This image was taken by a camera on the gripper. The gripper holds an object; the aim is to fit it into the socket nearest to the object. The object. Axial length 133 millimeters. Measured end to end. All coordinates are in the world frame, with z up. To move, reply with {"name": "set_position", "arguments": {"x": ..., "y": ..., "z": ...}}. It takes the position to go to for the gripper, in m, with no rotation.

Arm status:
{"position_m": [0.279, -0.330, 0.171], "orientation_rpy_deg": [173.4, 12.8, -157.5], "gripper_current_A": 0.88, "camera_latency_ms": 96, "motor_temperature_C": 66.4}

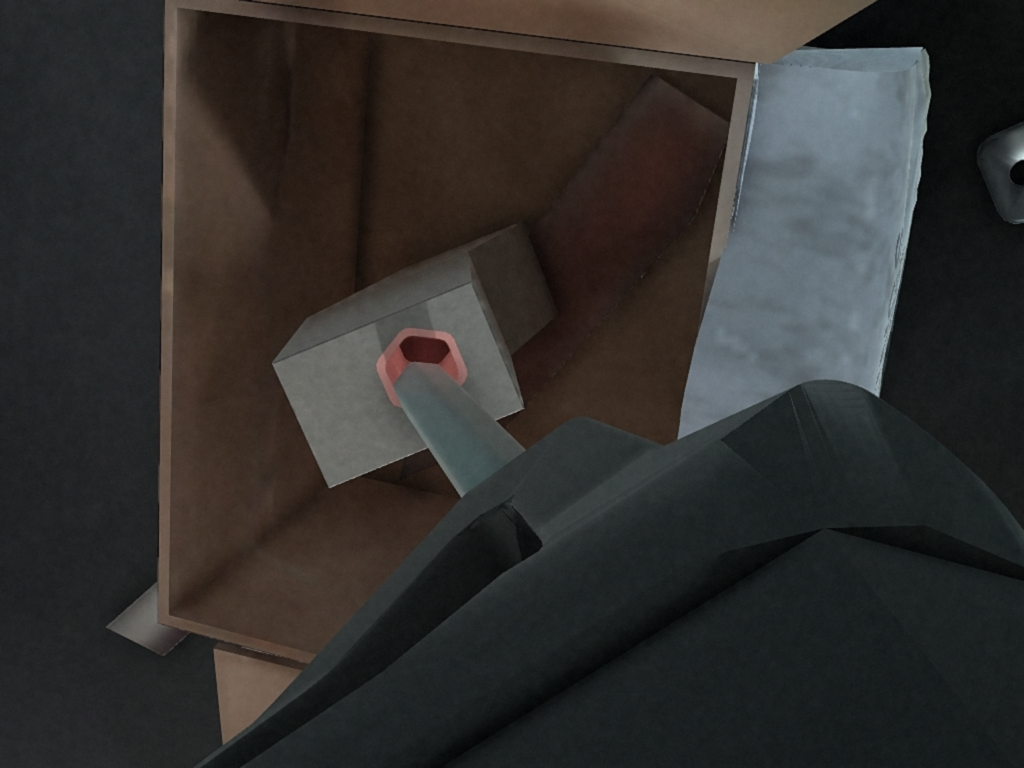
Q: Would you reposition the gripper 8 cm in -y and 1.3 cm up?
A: {"name": "set_position", "arguments": {"x": 0.279, "y": -0.410, "z": 0.184}}
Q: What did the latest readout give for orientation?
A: [173.4, 12.8, -157.5]
